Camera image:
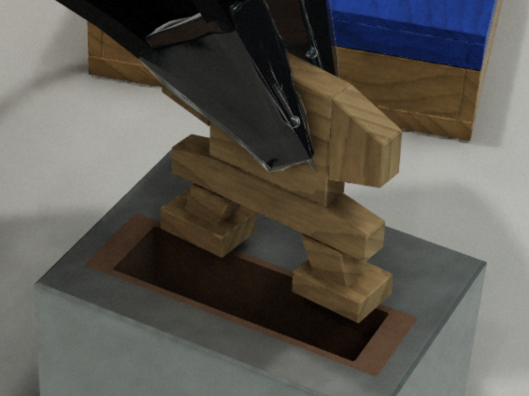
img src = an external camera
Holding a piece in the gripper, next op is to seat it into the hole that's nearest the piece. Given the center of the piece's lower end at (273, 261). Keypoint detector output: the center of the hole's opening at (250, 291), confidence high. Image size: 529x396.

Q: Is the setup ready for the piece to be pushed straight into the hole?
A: Not yet. Roll the piece 9° counterclockwise, as seen from its back end. Shift the piece 4 mm left and 5 mm toward the camera. Then slide it straight in.
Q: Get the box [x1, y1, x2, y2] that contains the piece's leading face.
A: [159, 202, 392, 324]
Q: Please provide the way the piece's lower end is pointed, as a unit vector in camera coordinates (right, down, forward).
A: [-0.07, 0.78, 0.62]
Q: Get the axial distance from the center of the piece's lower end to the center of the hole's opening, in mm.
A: 3 mm
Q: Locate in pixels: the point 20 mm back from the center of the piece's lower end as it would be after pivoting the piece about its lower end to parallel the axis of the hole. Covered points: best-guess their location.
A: (279, 175)
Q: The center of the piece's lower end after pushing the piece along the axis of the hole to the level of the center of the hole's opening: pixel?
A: (273, 275)
